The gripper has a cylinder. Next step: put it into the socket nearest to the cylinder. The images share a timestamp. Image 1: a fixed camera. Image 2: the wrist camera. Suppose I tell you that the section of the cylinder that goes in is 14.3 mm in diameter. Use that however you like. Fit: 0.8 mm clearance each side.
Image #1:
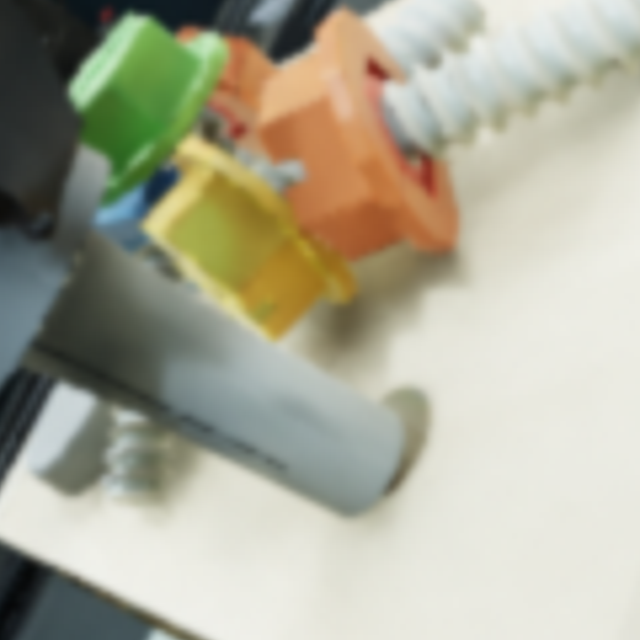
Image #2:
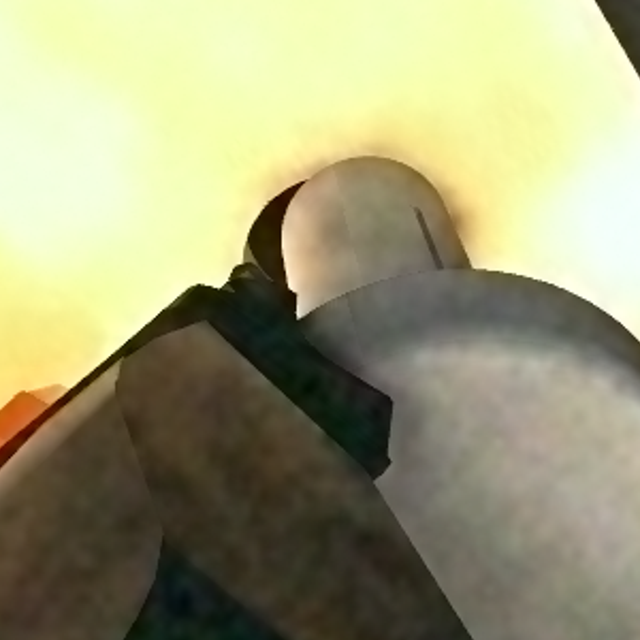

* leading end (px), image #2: [365, 235]
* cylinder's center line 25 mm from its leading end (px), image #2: [405, 365]
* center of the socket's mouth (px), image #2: [339, 267]
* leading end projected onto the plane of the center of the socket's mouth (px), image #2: [364, 227]
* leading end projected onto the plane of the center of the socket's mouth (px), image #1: [380, 472]
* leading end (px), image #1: [368, 465]
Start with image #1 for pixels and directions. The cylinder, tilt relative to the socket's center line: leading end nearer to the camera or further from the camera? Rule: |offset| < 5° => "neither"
neither
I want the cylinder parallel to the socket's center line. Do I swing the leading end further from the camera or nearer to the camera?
further
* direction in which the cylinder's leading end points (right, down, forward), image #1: [0.86, 0.48, 0.17]
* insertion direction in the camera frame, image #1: [0.82, 0.53, 0.21]
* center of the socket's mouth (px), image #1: [383, 443]
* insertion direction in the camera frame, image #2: [-0.11, -0.47, 0.88]
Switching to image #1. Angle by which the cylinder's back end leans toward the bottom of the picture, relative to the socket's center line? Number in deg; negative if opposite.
3
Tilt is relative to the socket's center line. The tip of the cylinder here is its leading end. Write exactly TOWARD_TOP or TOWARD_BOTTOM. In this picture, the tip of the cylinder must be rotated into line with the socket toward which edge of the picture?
TOWARD_BOTTOM
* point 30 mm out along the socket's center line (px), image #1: [184, 318]
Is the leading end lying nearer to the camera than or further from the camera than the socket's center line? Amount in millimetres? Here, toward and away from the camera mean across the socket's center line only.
3 mm nearer
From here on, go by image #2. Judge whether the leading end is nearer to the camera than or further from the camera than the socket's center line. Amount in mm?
3 mm nearer
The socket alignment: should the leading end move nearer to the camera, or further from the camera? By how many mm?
3 mm further
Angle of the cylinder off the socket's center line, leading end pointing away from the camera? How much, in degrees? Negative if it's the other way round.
-2
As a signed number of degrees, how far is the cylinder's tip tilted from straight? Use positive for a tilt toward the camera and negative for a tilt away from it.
+2°
